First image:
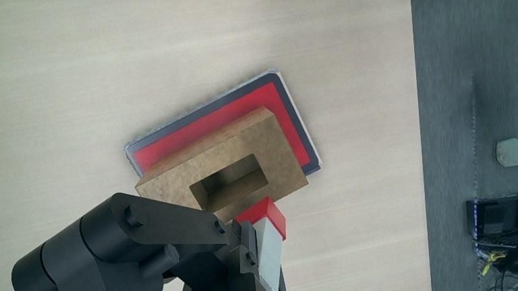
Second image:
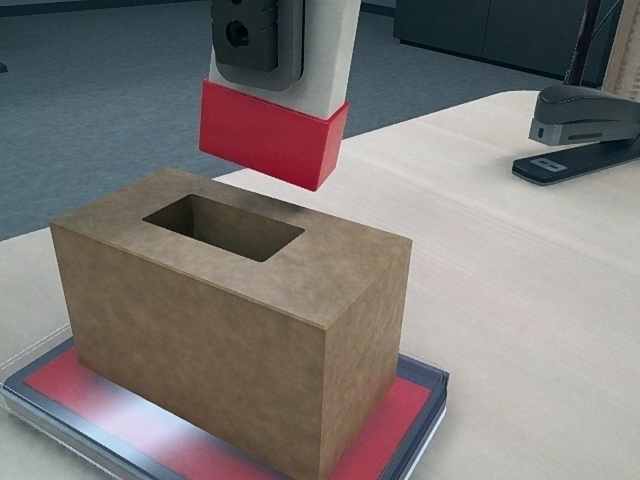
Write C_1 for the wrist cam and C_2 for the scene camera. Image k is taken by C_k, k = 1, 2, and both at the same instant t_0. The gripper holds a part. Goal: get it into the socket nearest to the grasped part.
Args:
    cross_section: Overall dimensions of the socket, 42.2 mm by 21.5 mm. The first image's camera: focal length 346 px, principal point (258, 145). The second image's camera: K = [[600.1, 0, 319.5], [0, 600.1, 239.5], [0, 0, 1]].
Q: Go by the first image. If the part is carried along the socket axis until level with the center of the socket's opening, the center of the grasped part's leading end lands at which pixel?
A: (248, 216)

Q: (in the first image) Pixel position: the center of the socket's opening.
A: (229, 185)

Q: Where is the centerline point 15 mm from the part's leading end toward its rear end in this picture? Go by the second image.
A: (274, 113)

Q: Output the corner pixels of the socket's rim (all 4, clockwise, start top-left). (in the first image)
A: (188, 186), (253, 152), (269, 183), (206, 216)

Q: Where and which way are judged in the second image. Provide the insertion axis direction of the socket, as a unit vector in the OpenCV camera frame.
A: [-0.03, 0.87, 0.49]

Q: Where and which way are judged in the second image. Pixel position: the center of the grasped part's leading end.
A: (267, 159)

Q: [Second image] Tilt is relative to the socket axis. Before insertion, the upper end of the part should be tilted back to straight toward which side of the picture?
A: Left

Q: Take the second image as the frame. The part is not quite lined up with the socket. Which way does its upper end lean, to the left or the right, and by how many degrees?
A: To the right, 7°

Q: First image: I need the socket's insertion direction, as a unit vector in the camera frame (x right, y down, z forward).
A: [-0.12, -0.21, 0.97]

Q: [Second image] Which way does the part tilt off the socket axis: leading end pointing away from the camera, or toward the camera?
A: away

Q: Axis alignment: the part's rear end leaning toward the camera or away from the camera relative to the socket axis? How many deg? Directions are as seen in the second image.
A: toward, 8 degrees

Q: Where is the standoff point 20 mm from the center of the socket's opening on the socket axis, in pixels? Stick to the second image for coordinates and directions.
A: (219, 158)

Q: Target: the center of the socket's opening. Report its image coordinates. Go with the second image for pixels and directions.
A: (223, 224)

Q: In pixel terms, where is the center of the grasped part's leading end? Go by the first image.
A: (250, 225)

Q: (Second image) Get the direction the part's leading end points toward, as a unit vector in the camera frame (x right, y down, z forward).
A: [-0.17, 0.79, 0.59]

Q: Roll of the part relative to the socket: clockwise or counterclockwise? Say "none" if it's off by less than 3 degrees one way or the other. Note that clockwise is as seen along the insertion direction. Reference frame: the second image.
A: counterclockwise

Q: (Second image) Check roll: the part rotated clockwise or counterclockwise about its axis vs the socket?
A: counterclockwise

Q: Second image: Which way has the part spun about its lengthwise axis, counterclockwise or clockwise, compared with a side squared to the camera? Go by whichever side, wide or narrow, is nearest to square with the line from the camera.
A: clockwise

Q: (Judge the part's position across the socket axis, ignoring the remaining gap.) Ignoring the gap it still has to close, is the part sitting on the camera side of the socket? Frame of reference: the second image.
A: No

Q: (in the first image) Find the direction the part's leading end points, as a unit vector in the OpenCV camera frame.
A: [0.07, -0.25, 0.97]

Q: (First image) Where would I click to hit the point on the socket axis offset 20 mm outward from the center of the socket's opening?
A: (230, 197)

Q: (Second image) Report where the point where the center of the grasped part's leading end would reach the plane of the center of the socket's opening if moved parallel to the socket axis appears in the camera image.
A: (268, 195)

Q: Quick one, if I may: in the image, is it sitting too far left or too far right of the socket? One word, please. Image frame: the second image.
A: right

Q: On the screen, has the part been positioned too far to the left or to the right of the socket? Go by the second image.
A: It has been positioned too far to the right.

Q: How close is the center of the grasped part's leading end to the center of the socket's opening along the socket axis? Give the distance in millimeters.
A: 12.1 mm
